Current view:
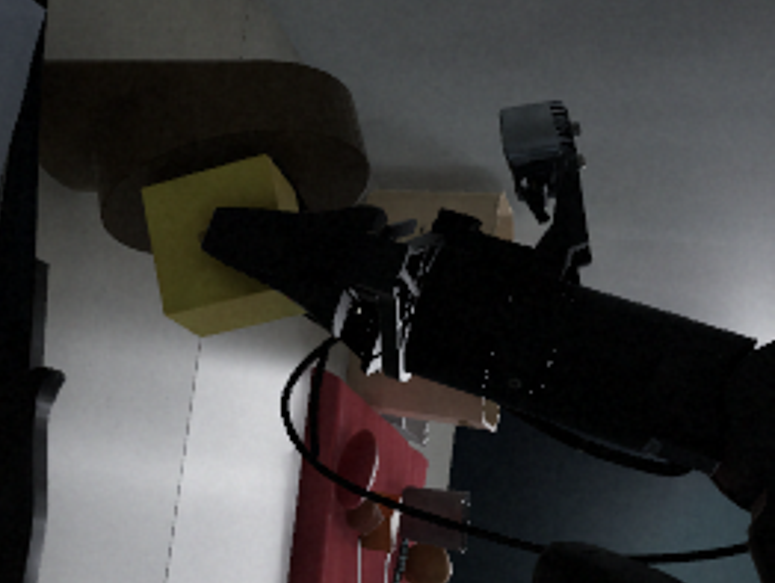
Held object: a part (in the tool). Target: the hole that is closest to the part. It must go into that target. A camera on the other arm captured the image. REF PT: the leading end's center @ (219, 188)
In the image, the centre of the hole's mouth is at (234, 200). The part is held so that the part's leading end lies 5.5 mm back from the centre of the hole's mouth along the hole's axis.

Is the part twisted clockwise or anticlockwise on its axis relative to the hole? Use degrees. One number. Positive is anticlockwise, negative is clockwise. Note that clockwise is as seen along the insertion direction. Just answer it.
0
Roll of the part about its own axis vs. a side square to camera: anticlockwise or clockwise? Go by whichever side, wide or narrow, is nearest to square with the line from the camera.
Anticlockwise
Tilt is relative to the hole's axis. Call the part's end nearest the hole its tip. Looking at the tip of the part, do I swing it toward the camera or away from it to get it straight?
Away
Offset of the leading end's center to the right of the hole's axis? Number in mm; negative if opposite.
-6.1
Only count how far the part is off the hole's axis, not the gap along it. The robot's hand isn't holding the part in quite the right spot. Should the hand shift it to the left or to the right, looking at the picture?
It should shift it to the right.
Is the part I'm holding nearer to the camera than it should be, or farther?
It's nearer than it should be.
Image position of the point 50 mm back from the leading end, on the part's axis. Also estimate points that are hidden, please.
(241, 290)
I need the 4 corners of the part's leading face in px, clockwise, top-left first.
(140, 187), (266, 152), (294, 188), (177, 219)
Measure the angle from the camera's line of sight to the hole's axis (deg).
64°
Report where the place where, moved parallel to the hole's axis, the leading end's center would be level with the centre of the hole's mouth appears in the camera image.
(217, 178)
